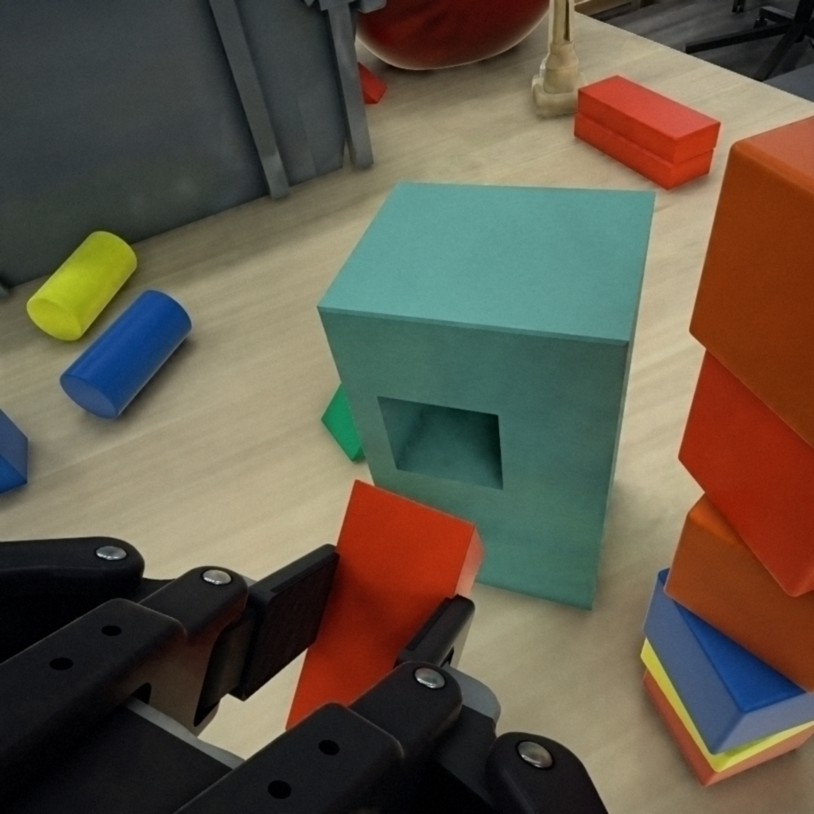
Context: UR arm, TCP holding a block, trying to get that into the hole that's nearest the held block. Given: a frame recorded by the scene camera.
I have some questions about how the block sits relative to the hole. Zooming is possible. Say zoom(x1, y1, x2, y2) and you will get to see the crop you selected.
zoom(230, 330, 670, 770)
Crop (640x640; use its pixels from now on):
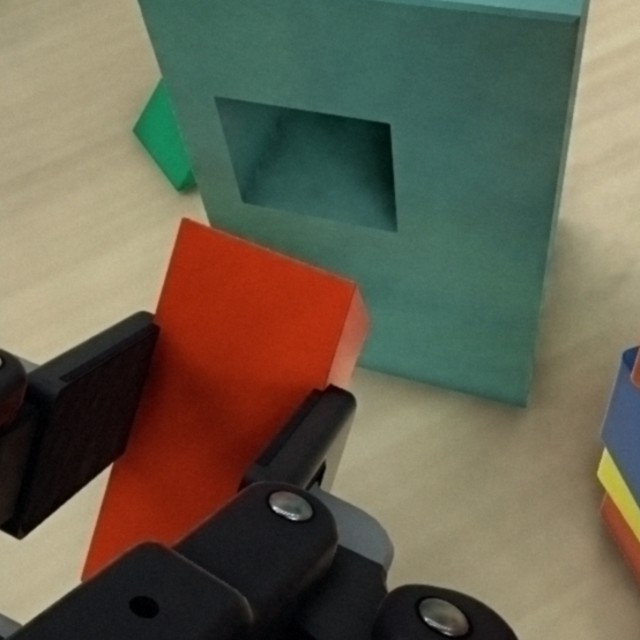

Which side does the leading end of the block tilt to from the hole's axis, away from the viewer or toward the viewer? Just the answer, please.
Toward

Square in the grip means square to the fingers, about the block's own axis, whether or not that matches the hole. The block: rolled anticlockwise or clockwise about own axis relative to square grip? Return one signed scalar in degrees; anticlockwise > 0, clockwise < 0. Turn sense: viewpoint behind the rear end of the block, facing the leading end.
1

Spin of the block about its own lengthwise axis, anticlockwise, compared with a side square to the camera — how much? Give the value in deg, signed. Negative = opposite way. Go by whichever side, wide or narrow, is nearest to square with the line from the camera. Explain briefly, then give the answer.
Across its leading end, its midline runs from (203, 241) to (364, 304)
Square to the camera, that would run from (201, 236) to (363, 308)
So it's rolled about 14° anticlockwise
So: 14

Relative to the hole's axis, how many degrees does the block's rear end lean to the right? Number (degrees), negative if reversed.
-2

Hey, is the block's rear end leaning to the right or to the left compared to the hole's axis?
Left

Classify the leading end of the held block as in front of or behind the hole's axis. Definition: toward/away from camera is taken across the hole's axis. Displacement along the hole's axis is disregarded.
Behind

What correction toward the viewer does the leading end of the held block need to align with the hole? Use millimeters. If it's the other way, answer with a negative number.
3.3

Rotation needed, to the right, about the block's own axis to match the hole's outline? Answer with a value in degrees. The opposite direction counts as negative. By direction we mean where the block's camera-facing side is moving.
-5

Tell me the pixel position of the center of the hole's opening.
(309, 167)

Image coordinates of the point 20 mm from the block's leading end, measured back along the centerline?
(232, 387)

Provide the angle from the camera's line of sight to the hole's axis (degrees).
55

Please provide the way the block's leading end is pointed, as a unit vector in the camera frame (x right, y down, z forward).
[0.40, -0.86, 0.31]

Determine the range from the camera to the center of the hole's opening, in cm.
16.4 cm

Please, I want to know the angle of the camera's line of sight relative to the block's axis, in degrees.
80

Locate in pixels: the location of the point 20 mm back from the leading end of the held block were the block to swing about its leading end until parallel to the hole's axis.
(240, 381)

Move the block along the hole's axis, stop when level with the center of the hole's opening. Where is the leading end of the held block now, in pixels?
(316, 181)

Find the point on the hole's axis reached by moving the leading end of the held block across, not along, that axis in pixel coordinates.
(273, 258)
